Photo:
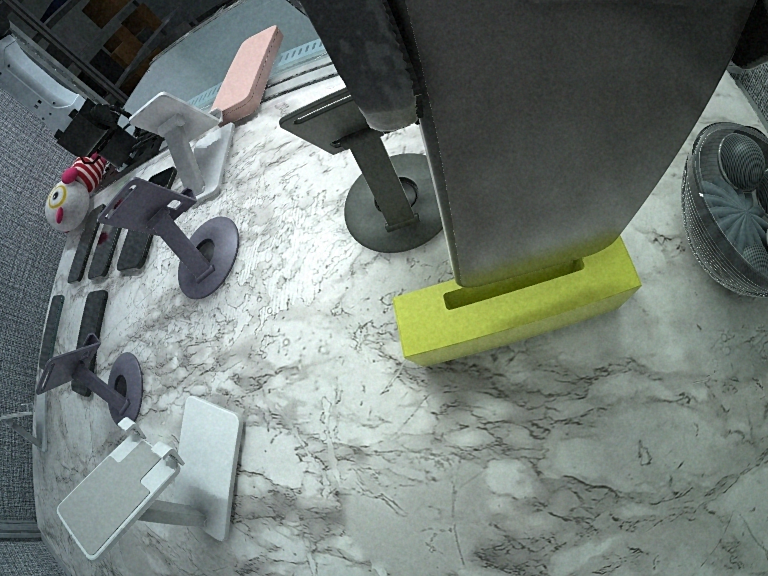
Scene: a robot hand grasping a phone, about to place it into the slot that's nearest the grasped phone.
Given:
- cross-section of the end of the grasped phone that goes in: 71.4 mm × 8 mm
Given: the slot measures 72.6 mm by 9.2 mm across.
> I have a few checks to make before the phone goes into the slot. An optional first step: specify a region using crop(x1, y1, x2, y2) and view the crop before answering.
crop(290, 0, 730, 440)
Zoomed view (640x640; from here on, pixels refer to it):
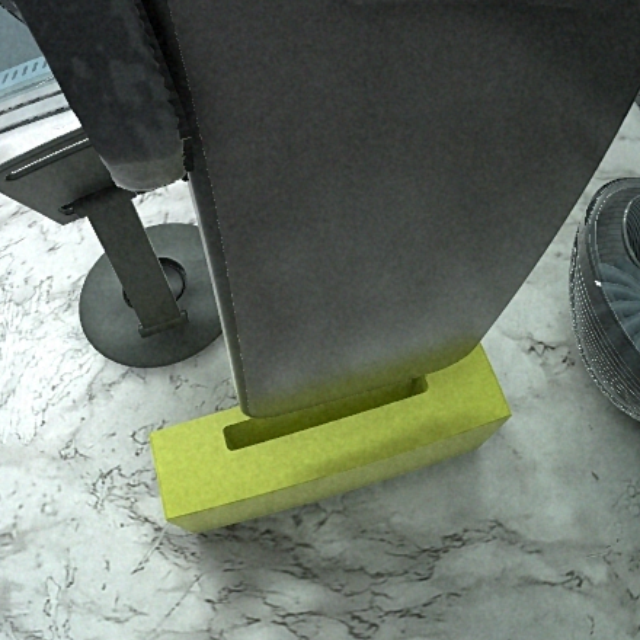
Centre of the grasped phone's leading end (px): [356, 382]
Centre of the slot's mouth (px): [327, 409]
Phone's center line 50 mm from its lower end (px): [391, 294]
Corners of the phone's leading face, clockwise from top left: [257, 396], [436, 347], [446, 370], [265, 421]
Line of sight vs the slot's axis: 20 degrees
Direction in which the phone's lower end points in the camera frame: [0.25, 0.29, 0.92]
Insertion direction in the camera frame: [0.33, 0.32, 0.89]
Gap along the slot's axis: 0.0218 m
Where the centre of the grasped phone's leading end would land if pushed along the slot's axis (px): [351, 408]
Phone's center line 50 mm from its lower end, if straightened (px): [368, 288]
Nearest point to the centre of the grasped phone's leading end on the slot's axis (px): [328, 384]

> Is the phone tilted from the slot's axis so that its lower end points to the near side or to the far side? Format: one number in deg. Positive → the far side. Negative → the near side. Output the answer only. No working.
1

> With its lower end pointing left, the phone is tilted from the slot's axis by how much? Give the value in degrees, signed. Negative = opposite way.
5
